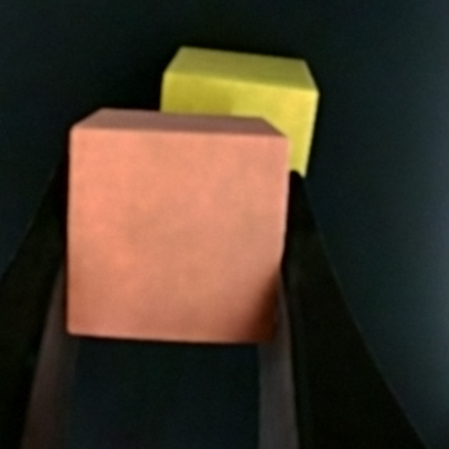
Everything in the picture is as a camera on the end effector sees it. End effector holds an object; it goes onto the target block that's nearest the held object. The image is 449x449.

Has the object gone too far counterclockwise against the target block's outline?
Yes
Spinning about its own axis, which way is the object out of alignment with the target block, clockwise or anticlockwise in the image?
It's out anticlockwise.
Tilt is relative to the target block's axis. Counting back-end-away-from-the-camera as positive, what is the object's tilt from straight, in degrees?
-11 degrees
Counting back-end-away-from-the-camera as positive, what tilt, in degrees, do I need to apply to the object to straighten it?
11 degrees
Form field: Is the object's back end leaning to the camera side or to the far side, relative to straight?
The back end leans 11° to the camera side.
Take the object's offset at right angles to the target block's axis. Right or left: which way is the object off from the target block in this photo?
It's off to the left.
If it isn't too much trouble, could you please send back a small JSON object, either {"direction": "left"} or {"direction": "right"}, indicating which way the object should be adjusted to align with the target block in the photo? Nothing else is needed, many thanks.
{"direction": "right"}
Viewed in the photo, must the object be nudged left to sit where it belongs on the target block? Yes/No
No
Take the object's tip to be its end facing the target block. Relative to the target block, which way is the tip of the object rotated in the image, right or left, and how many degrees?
Left, 4 degrees
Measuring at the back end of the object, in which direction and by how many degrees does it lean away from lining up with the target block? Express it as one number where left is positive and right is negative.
-4°
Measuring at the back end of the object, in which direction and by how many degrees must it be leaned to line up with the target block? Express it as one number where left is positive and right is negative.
+4°
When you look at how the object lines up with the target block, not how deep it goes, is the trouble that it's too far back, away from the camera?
Yes
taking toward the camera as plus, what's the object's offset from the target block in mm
-7 mm
